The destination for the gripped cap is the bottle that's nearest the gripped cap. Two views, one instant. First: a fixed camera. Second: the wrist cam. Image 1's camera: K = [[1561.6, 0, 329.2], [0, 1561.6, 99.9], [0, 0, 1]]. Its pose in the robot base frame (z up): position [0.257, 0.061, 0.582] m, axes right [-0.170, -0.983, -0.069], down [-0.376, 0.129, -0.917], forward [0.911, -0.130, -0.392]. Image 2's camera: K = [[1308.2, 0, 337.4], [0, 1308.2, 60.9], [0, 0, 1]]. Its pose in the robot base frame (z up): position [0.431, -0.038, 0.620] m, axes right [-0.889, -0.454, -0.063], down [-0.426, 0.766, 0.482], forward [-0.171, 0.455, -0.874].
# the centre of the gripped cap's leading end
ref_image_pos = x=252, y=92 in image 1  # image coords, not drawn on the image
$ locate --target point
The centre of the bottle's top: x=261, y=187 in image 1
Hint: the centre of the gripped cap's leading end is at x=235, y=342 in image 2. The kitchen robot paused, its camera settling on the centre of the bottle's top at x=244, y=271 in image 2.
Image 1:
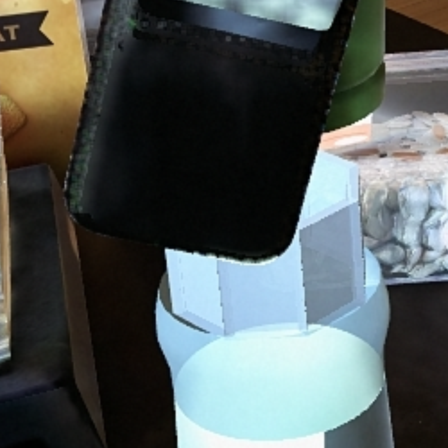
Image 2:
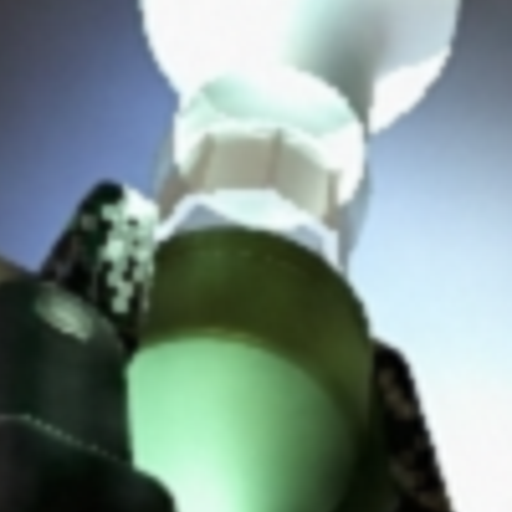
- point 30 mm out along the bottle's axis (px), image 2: x=201, y=484
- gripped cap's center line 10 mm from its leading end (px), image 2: x=222, y=408
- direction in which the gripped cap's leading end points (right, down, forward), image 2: [0.05, -0.42, 0.91]
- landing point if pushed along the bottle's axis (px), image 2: x=249, y=272
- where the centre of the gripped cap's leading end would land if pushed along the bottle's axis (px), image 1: x=262, y=189
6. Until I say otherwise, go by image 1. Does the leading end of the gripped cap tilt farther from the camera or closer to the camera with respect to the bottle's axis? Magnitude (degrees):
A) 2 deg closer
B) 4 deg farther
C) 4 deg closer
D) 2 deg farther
A
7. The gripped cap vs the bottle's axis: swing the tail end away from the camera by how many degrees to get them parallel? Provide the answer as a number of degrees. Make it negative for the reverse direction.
-2
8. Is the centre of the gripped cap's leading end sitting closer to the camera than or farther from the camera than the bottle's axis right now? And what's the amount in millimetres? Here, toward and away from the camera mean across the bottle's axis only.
0.5 mm closer
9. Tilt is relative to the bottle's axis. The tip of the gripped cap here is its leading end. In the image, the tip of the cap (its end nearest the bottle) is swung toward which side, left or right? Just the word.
left
